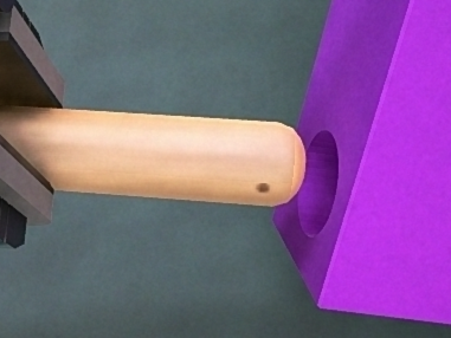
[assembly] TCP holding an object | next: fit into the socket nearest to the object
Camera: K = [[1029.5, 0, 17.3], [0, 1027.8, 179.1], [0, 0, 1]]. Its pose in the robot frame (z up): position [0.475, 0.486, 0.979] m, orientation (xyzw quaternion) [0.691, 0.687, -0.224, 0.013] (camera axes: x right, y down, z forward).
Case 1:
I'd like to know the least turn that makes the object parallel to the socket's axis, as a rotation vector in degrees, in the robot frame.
[-12, 1, 0]
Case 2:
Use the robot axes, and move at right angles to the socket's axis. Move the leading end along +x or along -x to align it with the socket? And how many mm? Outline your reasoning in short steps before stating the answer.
Move down in the image ≈ 2.8 mm, along [0.94, -0.19, -0.28]
Move farther from the camera ≈ 8.4 mm, along [-0.34, -0.38, -0.86]
x: 2.8 × 0.94 + 8.4 × -0.34 = -0.2 mm
=> 0.2 mm -x
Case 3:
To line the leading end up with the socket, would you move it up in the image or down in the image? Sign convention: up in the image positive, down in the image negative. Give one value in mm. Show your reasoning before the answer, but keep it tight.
Leading end at (303, 166), socket at (317, 183)
Gap along the axis ≈ 6.0 mm
Pushed straight in, it lands at (335, 170)
Its miss has a component of 15.0 px up in the image
Scale that way ≈ 5.33 px/mm
Offset = 15.0 / 5.33 = 2.8 mm
=> -2.8
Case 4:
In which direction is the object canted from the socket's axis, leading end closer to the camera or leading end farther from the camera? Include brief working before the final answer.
If it were straight, the object would be seen about 71° from end-on
It's seen about 83° from end-on
Its rear end leans 83 - 71 = 12° farther from the camera, so its leading end points closer to the camera
=> closer
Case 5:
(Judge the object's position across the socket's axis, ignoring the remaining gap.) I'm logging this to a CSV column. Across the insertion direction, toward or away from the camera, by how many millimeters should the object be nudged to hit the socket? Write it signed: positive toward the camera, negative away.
-8.4
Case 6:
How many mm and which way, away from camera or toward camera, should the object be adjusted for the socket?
8.4 mm away from the camera.
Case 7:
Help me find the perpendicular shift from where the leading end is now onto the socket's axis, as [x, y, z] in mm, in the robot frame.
[-0.2, -3.7, -8.1]
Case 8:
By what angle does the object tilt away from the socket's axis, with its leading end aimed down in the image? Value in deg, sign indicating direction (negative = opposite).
-3
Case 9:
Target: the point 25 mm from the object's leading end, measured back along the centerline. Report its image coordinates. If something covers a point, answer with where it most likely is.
(165, 156)
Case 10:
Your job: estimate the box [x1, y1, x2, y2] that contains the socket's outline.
[297, 130, 338, 236]
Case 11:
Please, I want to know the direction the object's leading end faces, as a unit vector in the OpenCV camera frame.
[0.99, 0.07, -0.14]
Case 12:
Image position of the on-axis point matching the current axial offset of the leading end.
(286, 179)
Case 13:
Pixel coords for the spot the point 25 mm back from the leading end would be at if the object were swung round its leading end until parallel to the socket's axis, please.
(169, 148)
